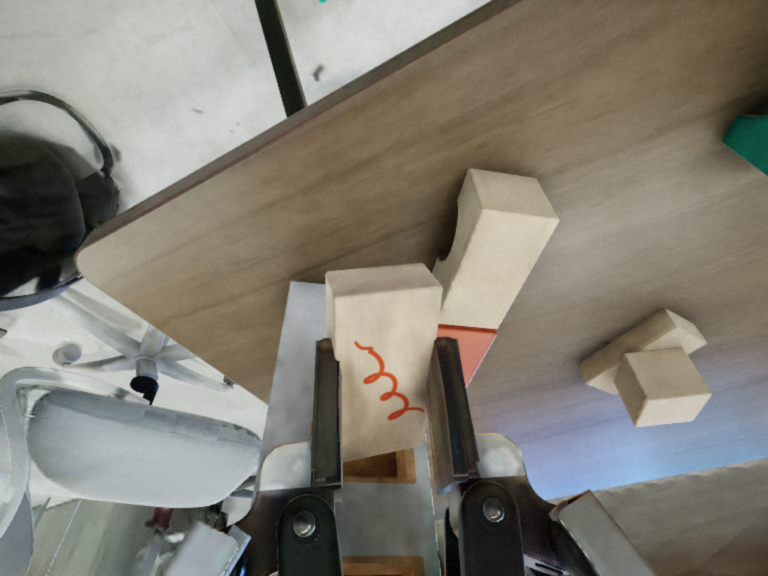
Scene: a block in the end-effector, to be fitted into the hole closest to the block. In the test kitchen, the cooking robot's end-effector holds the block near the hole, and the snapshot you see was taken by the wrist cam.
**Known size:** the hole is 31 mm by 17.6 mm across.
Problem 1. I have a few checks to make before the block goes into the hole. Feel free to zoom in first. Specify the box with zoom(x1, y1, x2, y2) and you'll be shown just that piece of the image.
zoom(250, 260, 560, 570)
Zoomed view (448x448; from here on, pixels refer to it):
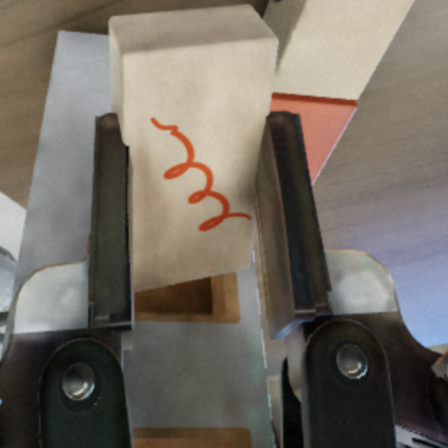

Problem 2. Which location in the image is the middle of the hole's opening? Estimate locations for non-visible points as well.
[162, 276]

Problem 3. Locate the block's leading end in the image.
[181, 255]

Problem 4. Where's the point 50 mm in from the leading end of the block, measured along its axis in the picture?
[189, 73]

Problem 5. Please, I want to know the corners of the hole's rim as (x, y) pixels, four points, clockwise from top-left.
[101, 240], [221, 245], [226, 314], [96, 311]

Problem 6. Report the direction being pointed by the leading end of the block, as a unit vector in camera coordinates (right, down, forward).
[-0.04, 0.87, 0.49]

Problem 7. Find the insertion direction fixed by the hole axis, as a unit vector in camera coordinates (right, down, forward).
[-0.16, 0.70, 0.69]

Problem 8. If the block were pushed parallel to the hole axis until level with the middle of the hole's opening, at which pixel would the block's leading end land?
[173, 279]

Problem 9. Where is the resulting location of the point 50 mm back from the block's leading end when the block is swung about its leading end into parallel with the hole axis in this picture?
[225, 125]

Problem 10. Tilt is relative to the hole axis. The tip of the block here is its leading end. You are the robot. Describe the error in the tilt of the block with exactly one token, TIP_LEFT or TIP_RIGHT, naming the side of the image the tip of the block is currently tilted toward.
TIP_RIGHT

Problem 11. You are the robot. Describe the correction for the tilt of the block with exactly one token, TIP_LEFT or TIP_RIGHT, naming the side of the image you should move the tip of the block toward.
TIP_LEFT

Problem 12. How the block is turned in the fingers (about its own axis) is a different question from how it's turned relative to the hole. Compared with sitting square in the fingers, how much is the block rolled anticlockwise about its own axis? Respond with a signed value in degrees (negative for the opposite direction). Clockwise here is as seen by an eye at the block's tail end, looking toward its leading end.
11

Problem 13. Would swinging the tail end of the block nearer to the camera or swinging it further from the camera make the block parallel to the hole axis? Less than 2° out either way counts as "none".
nearer

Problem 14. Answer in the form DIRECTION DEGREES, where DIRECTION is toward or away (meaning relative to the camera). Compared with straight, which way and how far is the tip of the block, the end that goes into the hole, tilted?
toward 13

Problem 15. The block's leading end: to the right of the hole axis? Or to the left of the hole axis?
right

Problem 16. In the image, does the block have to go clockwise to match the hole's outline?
Yes.

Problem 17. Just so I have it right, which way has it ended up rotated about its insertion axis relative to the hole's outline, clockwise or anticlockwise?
Anticlockwise
